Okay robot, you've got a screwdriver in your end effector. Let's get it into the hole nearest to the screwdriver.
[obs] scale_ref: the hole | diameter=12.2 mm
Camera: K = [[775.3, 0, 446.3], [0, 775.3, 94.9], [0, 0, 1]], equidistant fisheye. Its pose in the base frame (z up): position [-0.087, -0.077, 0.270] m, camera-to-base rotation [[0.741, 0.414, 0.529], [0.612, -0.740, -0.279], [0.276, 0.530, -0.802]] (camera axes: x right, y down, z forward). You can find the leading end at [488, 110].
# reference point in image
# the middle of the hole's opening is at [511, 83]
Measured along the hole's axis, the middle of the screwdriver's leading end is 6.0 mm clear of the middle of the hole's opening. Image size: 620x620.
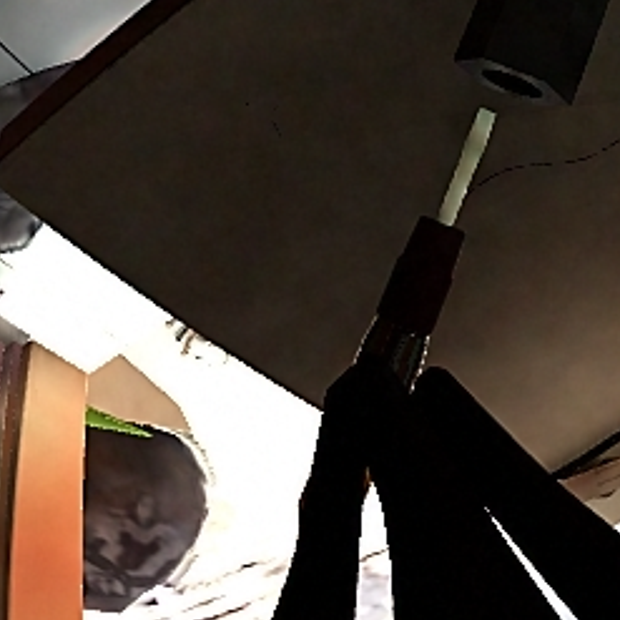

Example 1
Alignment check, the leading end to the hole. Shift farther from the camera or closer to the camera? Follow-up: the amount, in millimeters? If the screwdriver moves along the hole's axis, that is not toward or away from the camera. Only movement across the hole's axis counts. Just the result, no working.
closer, 1.8 mm
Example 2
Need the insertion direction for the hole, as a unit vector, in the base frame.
[0.00, 0.85, -0.53]
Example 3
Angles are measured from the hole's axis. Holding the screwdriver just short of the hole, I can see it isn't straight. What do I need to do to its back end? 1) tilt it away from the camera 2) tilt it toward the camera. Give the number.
2
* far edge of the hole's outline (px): [508, 90]
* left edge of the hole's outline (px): [480, 71]
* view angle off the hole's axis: 76.6 degrees
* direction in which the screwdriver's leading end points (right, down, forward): [0.37, -0.92, 0.12]
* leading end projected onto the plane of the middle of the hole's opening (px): [500, 81]
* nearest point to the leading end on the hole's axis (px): [499, 113]
